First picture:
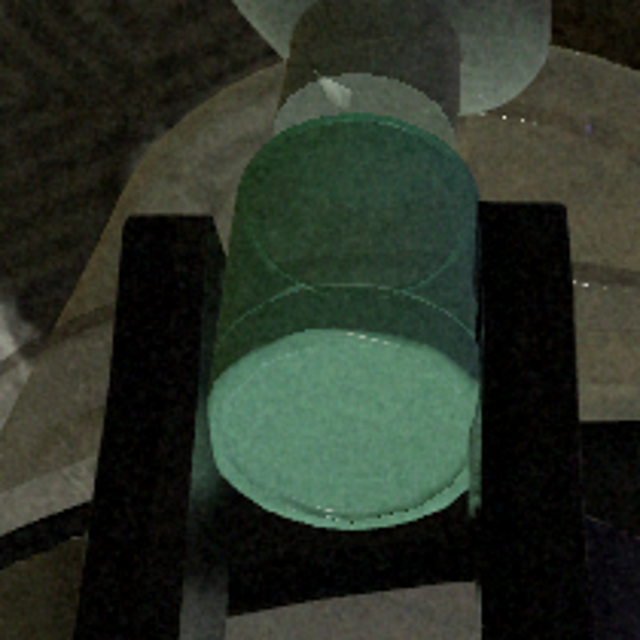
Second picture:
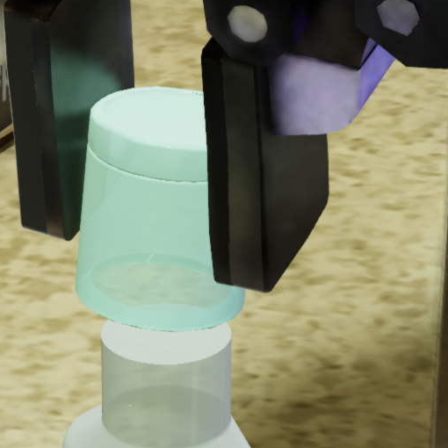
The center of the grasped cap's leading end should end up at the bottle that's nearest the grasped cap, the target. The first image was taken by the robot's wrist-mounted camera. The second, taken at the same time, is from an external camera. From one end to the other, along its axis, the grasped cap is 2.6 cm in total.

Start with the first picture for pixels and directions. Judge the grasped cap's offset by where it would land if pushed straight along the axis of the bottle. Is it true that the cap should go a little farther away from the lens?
No

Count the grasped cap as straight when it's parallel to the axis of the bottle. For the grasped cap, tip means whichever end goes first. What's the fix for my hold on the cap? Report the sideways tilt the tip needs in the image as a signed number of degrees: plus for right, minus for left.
3°

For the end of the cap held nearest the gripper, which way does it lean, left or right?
right

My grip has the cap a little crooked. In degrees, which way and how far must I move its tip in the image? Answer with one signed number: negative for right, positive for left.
-3°

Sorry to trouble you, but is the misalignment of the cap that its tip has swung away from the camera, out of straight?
Yes

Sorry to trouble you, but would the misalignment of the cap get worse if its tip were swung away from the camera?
Yes

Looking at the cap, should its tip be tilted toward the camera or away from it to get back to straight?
toward
